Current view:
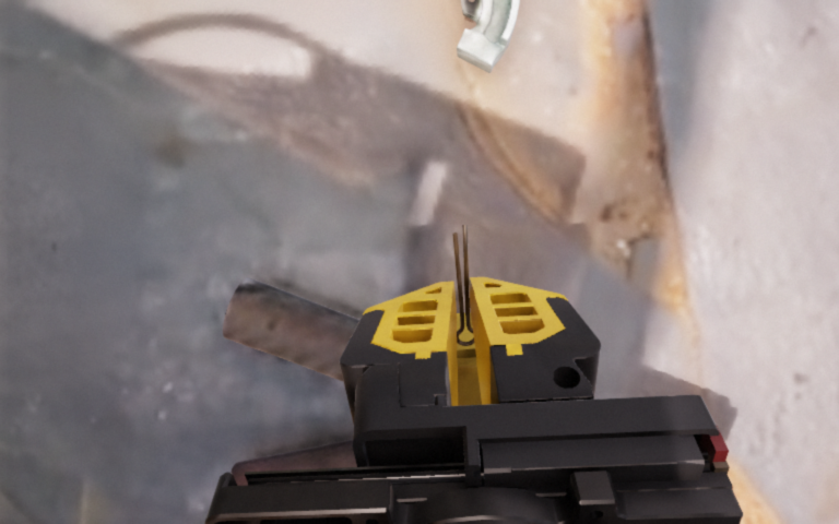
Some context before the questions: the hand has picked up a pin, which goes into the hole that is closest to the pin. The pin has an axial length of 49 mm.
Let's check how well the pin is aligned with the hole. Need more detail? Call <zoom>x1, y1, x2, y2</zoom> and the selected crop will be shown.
<zoom>400, 250, 540, 390</zoom>
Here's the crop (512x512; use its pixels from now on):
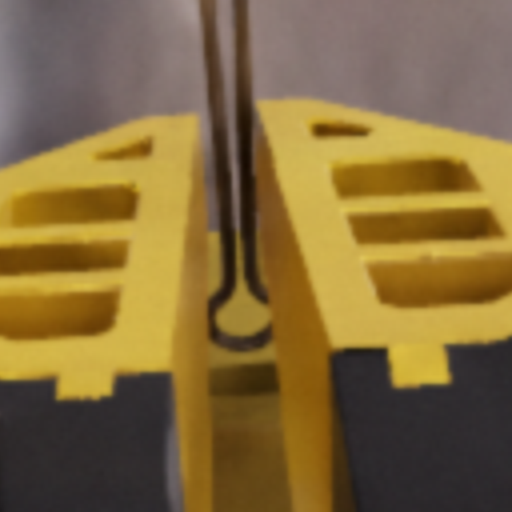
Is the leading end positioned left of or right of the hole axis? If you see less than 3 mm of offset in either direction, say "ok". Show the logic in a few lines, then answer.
Leading end at (244, 350), hole at (264, 378)
Gap along the axis ≈ 3.0 mm
Pushed straight in, it lands at (246, 376)
Its miss has a component of 18.0 px left
Scale that way ≈ 10.28 px/mm
Offset = 18.0 / 10.28 = 1.8 mm
Final answer: ok
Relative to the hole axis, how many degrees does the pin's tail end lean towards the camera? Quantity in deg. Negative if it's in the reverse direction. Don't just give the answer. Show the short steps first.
If it were straight, the pin would be seen about 58° from end-on
It's seen about 49° from end-on
Its tail end leans 58 - 49 = 9° towards the camera, so its leading end points away from the camera
Final answer: 9
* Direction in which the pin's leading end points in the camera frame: [0.09, 0.84, 0.54]
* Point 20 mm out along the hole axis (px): (254, 196)
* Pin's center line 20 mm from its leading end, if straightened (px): (234, 167)
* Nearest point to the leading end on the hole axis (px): (263, 351)
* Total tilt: 9°
